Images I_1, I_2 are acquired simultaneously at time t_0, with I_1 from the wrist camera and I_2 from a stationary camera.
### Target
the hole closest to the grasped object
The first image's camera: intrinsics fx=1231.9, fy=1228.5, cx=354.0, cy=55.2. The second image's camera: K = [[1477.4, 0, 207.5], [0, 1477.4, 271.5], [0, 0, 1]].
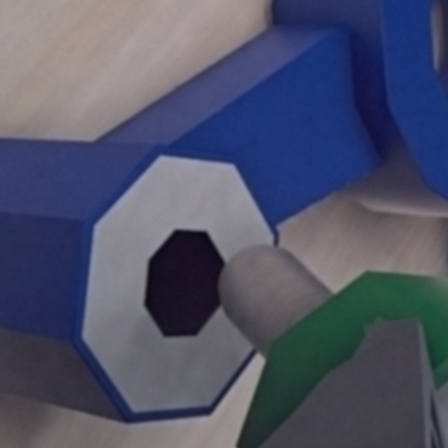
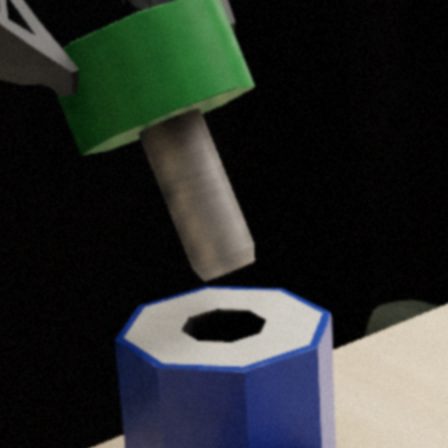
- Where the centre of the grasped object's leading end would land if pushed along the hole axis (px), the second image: (232, 328)
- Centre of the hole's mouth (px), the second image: (224, 325)
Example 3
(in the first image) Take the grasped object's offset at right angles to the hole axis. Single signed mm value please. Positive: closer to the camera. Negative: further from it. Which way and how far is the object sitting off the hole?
-1
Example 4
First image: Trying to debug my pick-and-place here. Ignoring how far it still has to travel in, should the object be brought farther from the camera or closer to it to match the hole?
Closer
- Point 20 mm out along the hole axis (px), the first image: (296, 299)
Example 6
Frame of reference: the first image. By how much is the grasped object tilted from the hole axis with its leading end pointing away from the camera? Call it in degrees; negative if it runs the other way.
13
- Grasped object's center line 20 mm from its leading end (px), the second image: (186, 164)
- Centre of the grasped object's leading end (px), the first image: (251, 276)
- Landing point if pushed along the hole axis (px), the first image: (193, 268)
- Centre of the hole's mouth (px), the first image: (185, 283)
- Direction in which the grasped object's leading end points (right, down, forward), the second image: [0.37, 0.93, 0.03]
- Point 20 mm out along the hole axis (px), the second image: (217, 218)
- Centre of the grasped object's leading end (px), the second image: (229, 271)
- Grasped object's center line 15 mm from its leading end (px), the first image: (307, 334)
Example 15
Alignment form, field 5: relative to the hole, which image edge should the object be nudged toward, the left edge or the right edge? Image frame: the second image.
Left edge
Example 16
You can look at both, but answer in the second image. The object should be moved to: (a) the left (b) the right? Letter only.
a
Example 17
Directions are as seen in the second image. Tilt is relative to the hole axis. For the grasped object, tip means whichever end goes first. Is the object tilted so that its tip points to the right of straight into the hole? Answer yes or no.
yes
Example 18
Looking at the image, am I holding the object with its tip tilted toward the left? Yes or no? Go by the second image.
No
